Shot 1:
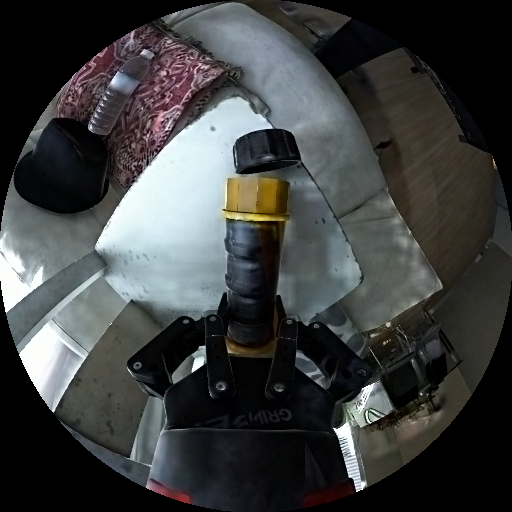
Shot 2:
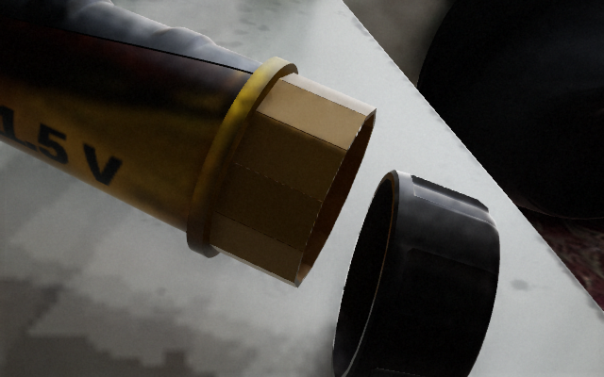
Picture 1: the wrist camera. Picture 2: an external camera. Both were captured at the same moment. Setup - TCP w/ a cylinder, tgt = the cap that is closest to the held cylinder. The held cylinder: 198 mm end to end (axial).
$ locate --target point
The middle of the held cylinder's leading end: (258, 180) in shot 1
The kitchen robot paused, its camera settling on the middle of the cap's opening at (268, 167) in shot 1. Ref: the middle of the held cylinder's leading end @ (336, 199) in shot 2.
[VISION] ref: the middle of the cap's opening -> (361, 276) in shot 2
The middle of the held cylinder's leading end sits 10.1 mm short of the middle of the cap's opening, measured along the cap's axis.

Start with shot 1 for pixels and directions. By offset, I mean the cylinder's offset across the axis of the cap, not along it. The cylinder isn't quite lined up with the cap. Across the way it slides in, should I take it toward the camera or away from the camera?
away
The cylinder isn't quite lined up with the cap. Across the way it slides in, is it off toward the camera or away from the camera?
toward
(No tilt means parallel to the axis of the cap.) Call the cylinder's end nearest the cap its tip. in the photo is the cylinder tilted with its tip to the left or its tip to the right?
right
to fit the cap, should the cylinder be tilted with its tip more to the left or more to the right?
left
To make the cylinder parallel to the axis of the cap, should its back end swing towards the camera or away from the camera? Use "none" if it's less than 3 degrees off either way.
none
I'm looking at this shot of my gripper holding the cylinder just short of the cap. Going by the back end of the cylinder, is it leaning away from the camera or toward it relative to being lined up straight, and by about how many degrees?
Toward the camera, 1.6°
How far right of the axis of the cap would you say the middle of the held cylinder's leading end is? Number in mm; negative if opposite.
-9.7
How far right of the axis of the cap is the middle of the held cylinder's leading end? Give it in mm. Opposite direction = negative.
-9.7
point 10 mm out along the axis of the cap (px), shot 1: (271, 179)
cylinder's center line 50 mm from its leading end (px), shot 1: (254, 247)
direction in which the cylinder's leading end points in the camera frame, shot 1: [0.06, -0.94, -0.33]
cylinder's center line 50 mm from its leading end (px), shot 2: (149, 116)
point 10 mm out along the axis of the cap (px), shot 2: (320, 265)
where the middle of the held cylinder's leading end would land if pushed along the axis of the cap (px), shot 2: (378, 210)
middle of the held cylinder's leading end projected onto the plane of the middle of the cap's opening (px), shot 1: (255, 167)
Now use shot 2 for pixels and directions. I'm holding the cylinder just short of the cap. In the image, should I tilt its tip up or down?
Up
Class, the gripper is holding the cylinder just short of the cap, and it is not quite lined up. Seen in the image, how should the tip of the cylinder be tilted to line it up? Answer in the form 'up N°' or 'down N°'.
up 9.3°
